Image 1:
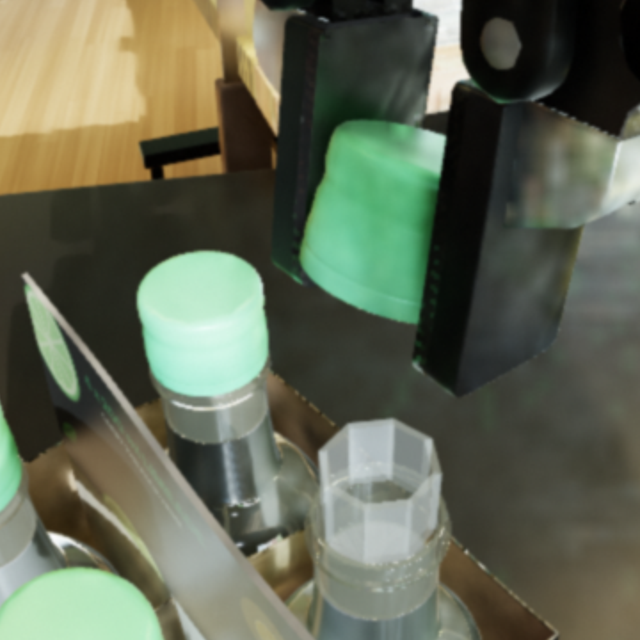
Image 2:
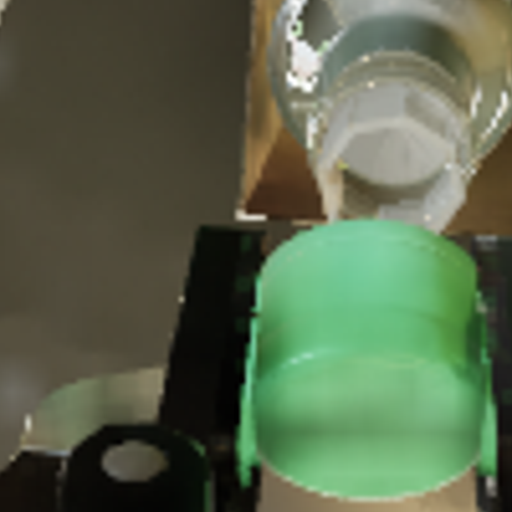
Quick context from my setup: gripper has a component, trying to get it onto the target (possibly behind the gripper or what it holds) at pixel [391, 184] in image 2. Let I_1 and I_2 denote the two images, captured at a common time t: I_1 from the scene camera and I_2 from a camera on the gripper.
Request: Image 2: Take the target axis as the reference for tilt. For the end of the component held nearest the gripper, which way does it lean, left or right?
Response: right
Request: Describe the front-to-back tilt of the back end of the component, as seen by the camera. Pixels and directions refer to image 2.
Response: Leaning away from the camera
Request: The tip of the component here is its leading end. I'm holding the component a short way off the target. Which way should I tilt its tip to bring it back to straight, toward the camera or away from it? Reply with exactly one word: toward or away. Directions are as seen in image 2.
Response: away
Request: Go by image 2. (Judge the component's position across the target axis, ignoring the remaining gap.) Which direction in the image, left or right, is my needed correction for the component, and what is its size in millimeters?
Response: Right, 1.5 mm
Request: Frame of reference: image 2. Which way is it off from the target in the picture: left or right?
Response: Left
